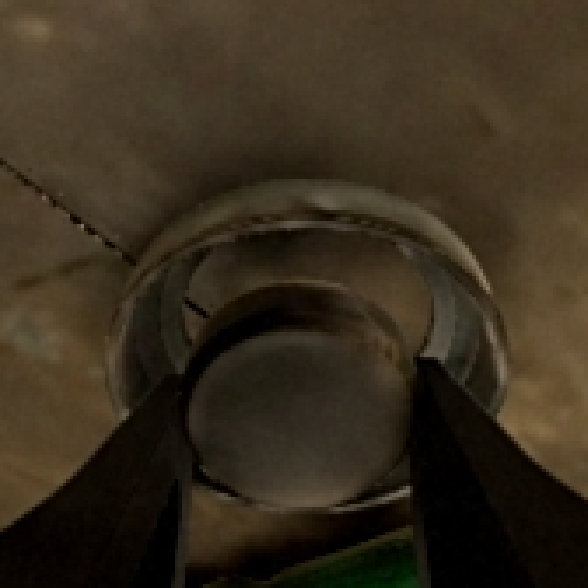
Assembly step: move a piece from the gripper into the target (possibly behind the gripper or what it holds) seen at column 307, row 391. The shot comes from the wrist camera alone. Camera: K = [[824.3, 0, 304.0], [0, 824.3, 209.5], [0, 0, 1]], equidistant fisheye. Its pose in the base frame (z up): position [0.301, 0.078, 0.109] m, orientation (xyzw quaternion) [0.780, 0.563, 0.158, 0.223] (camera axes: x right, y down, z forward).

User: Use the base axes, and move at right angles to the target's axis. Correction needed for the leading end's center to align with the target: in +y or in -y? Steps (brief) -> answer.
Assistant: Move right ≈ 1.1 mm, along [0.32, 0.95, 0.00]
Move away from the camera ≈ 9.3 mm, along [0.95, -0.32, 0.00]
y: 1.1 × 0.95 + 9.3 × -0.32 = -1.9 mm
Final answer: -y
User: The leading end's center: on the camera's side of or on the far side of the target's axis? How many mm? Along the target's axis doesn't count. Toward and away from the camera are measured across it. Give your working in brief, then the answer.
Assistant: Leading end at (300, 379), target at (307, 391)
Gap along the axis ≈ 7.1 mm
Pushed straight in, it lands at (300, 345)
Its miss has a component of 45.7 px towards the camera
Scale that way ≈ 4.91 px/mm
Offset = 45.7 / 4.91 = 9.3 mm
Final answer: camera's side, 9.3 mm
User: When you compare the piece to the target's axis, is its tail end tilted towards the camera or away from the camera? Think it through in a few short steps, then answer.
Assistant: Leading end at (300, 379)
10 mm back along its center line: (299, 421)
If it were straight, that would be at (299, 431)
The difference has a component of 9.3 px towards the camera
At about 5.26 px/mm, that's 9.3 / 5.26 = 1.8 mm
Its tail end leans asin(1.8 / 10) = 10° that way, so its leading end points away from the camera
Final answer: towards
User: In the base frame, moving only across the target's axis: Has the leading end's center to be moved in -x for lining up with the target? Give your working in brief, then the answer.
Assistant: Move right ≈ 1.1 mm, along [0.32, 0.95, 0.00]
Move away from the camera ≈ 9.3 mm, along [0.95, -0.32, 0.00]
x: 1.1 × 0.32 + 9.3 × 0.95 = 9.2 mm
Final answer: no
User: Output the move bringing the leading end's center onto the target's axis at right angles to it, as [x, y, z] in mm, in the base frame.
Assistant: [9.2, -2.0, 0.0]
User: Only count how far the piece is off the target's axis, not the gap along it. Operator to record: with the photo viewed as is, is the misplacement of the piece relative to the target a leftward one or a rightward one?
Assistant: Leftward
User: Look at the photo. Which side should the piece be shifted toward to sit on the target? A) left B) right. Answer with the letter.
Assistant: B
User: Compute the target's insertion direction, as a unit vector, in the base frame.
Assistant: [0.00, 0.00, -1.00]
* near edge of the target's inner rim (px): (309, 228)
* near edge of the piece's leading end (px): (300, 277)
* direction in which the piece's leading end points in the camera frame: [0.00, -0.37, 0.93]
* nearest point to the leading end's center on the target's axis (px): (307, 425)
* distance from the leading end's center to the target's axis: 9.4 mm
